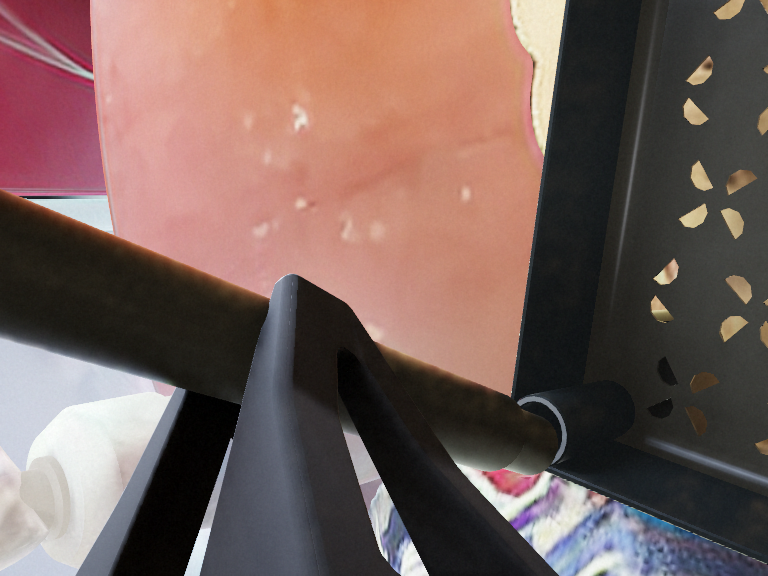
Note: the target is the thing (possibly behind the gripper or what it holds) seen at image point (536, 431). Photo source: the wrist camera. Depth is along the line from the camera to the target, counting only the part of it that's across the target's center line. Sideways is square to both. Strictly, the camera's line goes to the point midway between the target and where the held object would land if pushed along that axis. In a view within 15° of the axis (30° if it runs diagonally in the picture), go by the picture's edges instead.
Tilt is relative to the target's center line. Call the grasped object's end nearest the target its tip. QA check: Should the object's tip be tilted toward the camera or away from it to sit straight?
The tip should be tilted 12° toward the camera.
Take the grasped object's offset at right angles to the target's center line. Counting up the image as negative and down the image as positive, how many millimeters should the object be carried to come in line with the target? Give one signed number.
-2.8 mm
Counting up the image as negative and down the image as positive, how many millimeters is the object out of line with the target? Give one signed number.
+2.8 mm
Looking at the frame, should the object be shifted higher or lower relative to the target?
Higher
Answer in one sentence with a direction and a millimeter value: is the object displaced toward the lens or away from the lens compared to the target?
It is displaced 7.6 mm toward the lens.
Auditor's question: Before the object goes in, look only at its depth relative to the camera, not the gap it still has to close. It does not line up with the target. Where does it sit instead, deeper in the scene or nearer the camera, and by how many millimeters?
Nearer the camera, 7.6 mm
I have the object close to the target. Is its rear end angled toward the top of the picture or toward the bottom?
Top
